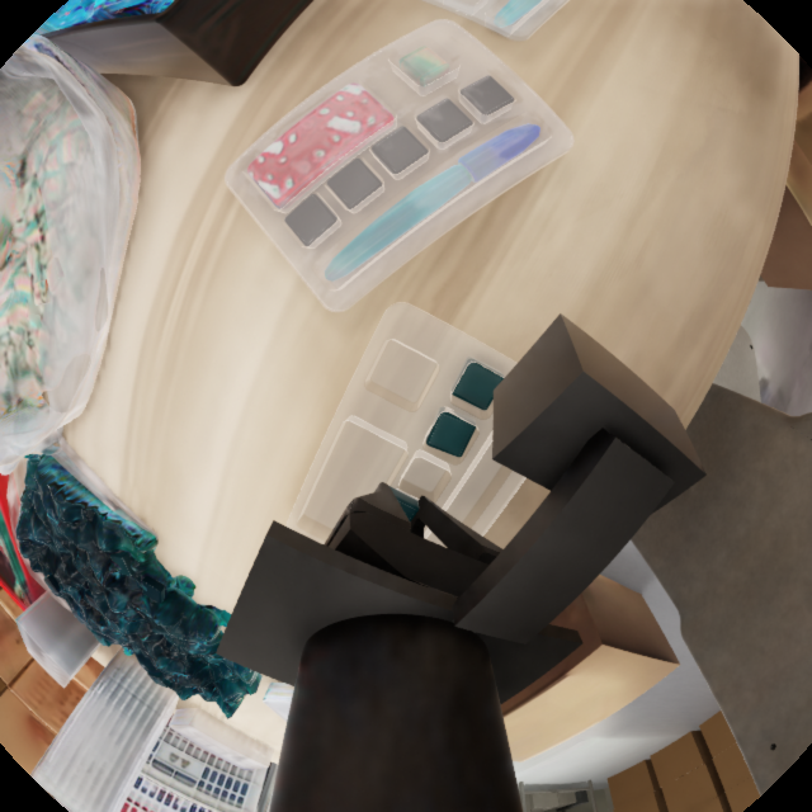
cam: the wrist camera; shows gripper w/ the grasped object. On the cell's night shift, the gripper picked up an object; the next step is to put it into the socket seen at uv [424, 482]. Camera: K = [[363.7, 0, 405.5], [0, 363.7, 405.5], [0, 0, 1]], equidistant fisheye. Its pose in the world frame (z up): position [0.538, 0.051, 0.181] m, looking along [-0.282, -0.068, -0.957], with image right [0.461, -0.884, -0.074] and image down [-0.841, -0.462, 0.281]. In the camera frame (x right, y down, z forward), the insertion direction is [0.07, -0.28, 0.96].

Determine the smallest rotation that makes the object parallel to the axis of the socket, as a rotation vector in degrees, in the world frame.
[-4, -1, 0]
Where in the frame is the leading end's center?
[393, 505]
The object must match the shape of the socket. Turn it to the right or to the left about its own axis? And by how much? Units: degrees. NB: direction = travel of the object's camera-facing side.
Left, 3°
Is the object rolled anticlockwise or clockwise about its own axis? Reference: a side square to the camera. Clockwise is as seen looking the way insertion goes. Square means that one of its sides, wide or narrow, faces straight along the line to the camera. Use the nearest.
Clockwise
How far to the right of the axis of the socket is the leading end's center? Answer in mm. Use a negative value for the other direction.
-14.4
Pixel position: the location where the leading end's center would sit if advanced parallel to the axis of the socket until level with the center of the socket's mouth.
[394, 502]
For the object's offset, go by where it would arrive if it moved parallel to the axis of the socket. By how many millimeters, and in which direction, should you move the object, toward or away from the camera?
14.7 mm toward the camera
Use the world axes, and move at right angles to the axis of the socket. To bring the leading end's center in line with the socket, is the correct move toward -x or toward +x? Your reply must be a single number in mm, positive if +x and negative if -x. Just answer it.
18.9
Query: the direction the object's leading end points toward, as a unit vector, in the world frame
[-0.02, 0.07, -1.00]
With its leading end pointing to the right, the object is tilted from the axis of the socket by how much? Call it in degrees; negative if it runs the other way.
-4
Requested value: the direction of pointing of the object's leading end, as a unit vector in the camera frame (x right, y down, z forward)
[0.00, -0.29, 0.96]
